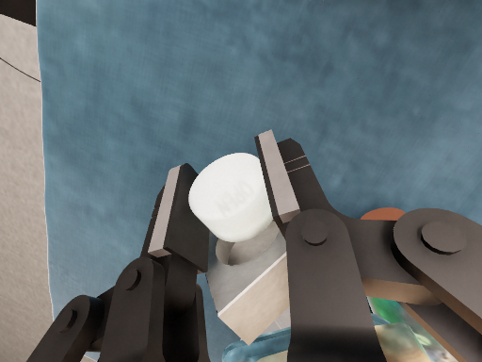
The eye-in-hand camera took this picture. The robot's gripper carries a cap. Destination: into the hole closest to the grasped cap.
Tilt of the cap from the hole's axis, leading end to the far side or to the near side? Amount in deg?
far side, 20°

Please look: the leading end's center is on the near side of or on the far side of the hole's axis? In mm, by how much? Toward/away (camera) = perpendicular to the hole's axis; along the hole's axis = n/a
far side, 0.3 mm

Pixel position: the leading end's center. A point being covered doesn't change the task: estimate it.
[242, 206]

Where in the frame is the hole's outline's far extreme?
[236, 217]

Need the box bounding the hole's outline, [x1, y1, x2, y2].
[215, 206, 280, 265]

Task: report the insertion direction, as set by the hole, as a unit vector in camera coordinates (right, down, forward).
[0.52, 0.77, 0.36]

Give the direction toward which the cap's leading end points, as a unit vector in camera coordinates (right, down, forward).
[0.40, 0.64, 0.66]

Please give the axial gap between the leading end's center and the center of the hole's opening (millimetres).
10.9 mm

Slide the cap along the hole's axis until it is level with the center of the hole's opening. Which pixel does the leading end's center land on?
[255, 225]

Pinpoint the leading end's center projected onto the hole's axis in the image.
[233, 213]
